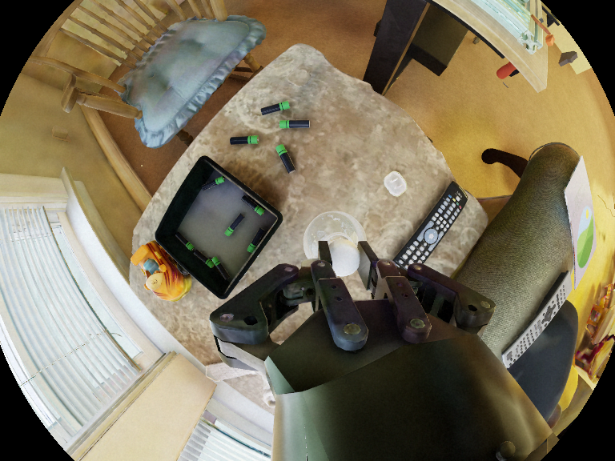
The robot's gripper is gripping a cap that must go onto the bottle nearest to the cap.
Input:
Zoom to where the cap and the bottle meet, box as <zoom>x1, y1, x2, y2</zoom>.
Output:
<zoom>280, 200, 380, 300</zoom>
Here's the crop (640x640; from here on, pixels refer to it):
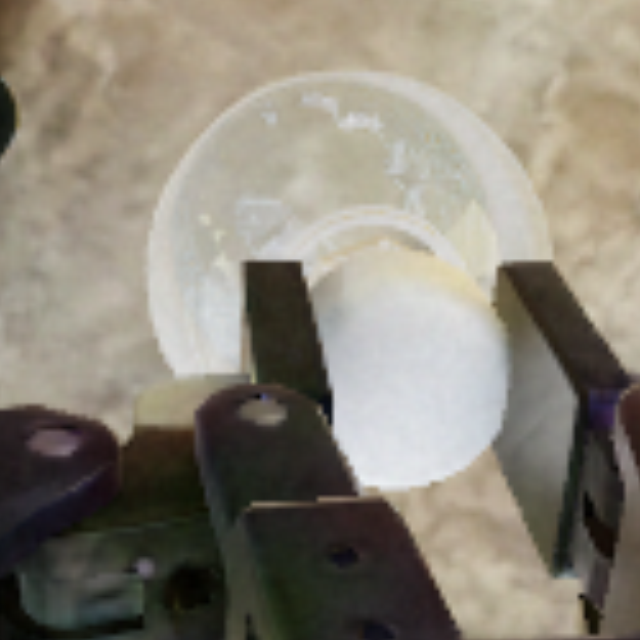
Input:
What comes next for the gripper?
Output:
Tilt the cap's tail end 4 degrees to the left and 11 degrees toward the top of the picture, pivoting on its leading end. Move the cap 2.3 mm toward the top of the picture. Then push it straight on.
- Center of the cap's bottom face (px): (391, 355)
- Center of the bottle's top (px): (381, 328)
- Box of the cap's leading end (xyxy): [280, 248, 500, 456]
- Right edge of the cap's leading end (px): (499, 352)
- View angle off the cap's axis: 23 degrees
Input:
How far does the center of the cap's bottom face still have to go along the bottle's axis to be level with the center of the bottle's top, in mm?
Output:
Hard to tell from nearly end-on: probably 0 to 19 mm. A look from the side would settle it.
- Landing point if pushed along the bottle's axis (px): (386, 346)
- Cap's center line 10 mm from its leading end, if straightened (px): (400, 371)
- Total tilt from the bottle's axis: 11 degrees
